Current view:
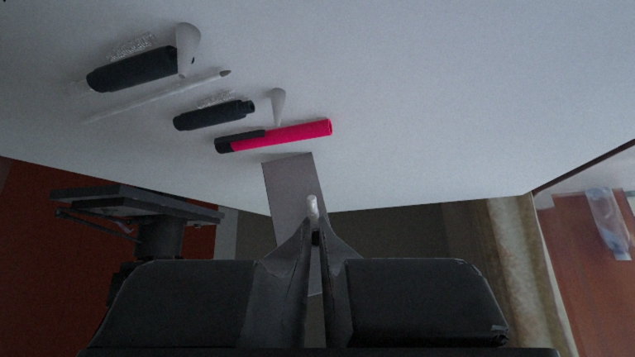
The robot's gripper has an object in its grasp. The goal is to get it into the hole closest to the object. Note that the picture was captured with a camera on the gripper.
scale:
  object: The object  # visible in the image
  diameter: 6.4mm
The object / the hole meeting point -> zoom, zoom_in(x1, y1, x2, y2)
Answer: zoom_in(270, 170, 370, 270)
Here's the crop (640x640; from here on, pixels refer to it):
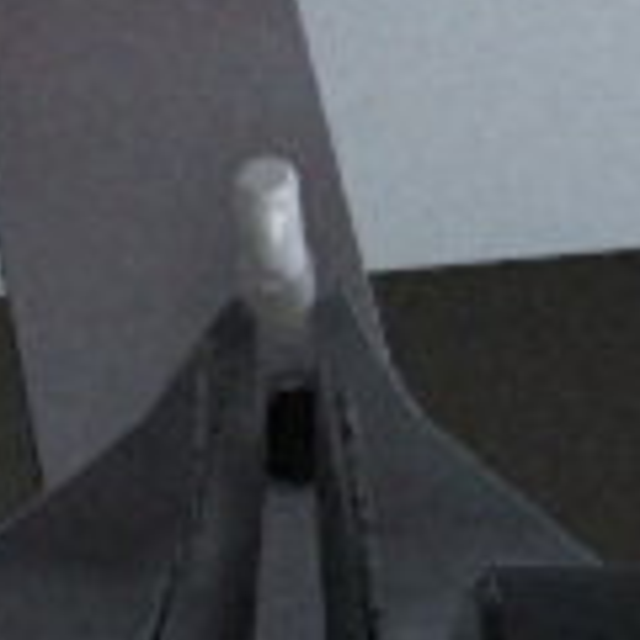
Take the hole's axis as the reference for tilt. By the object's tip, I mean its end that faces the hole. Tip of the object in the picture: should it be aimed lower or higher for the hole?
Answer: higher
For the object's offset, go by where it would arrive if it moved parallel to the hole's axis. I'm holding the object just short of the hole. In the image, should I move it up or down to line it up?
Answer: down
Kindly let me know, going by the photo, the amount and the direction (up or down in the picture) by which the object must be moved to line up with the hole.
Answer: Down, 8.0 mm
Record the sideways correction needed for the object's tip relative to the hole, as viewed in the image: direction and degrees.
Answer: Left, 3°
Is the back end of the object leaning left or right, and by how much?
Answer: Left, 3°
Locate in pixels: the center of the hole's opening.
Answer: (298, 431)
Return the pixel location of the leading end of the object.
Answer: (283, 325)
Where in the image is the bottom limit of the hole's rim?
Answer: (298, 486)
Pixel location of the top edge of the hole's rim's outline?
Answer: (298, 377)
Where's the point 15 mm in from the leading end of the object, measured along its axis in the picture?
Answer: (271, 226)
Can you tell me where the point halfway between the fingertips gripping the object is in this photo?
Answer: (283, 283)
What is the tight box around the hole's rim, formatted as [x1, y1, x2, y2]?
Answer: [246, 377, 349, 486]
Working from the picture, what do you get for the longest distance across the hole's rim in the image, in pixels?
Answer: 108
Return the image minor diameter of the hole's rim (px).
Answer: 103
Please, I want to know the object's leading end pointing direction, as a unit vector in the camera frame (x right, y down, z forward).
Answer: [0.06, 0.70, 0.71]
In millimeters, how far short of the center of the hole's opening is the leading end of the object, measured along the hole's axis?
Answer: Can't tell exactly when looking along the axis: about 26 to 44 mm. A side view would settle it.
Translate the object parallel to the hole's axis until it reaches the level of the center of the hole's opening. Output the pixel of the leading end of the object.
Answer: (289, 357)
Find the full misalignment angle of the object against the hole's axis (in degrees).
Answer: 28
